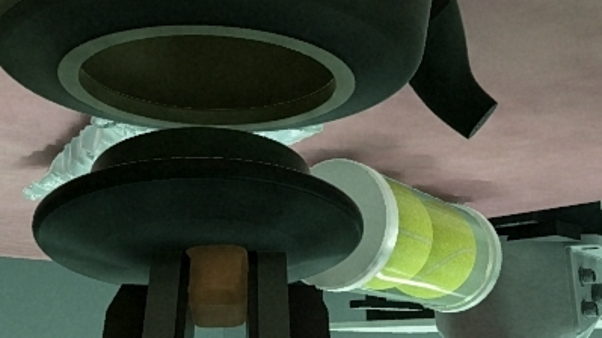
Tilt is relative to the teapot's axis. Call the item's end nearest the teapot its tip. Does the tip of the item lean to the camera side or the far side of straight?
It leans to the far side, by 13°.
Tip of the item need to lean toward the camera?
Yes
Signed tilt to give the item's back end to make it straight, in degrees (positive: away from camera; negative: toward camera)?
+13°
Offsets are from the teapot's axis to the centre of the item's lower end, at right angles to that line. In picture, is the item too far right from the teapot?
No
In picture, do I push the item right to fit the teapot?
Yes
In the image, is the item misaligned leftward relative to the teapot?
Yes
